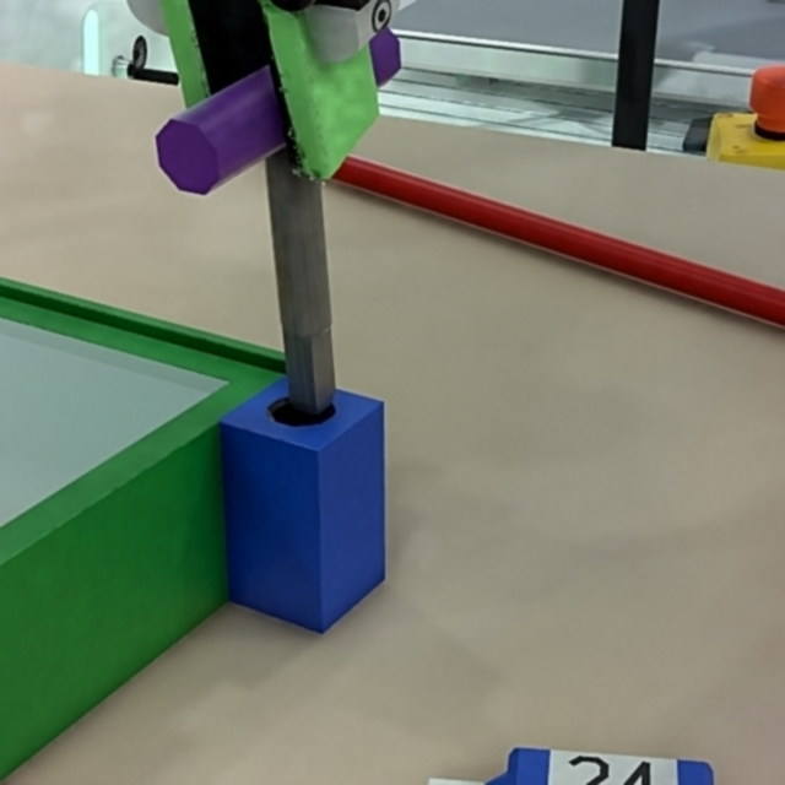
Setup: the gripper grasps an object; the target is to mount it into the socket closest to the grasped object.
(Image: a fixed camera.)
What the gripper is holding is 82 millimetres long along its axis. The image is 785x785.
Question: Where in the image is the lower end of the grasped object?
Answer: (313, 406)
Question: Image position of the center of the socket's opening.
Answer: (301, 410)
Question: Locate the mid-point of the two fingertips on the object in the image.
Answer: (290, 135)
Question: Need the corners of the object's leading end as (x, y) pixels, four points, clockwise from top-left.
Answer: (292, 410), (309, 396), (334, 403), (317, 417)
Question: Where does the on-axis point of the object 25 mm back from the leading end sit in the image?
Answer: (304, 309)
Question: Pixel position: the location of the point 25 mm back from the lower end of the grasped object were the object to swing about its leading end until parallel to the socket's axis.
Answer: (311, 306)
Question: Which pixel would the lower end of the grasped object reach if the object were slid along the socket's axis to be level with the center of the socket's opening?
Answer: (313, 412)
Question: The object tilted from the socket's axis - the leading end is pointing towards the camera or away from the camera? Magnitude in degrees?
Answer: 3 degrees away
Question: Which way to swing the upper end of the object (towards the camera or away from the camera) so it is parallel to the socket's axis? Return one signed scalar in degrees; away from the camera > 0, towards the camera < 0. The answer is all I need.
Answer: 3
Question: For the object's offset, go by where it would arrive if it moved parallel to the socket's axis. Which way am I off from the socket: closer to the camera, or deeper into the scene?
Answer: Closer to the camera.
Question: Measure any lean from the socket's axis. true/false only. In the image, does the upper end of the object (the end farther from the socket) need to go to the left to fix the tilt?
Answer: false
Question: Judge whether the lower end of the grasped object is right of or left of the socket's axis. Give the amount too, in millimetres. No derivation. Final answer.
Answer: 2.9 mm right
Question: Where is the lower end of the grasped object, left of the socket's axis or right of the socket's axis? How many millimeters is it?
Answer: 2.9 mm right
